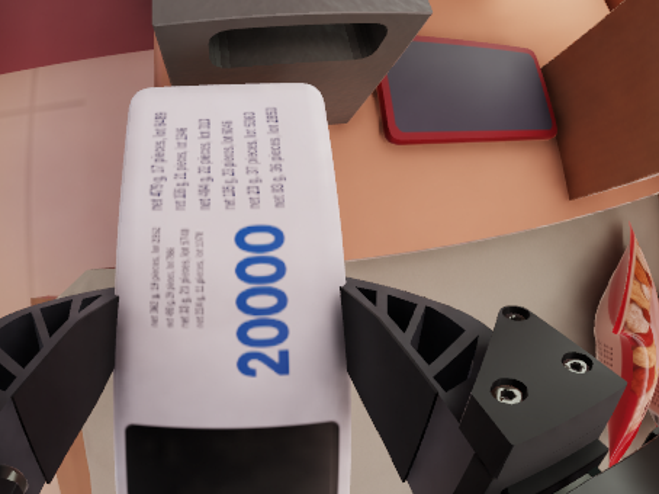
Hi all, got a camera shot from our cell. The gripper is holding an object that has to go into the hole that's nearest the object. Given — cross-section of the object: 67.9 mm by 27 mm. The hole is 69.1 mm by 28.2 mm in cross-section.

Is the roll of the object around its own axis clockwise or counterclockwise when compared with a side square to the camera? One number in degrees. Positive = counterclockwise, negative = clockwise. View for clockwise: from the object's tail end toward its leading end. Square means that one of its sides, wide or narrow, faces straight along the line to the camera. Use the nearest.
1

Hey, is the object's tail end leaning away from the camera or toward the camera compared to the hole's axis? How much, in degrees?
toward, 9°

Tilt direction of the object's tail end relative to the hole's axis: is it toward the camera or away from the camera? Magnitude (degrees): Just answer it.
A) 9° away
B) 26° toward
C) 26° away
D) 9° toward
D

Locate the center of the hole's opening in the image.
[299, 45]

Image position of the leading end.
[226, 96]

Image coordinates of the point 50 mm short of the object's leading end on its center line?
[229, 233]

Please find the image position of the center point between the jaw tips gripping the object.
[230, 297]

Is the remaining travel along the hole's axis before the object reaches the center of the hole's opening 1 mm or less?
no

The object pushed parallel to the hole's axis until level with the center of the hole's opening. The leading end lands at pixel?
[221, 55]
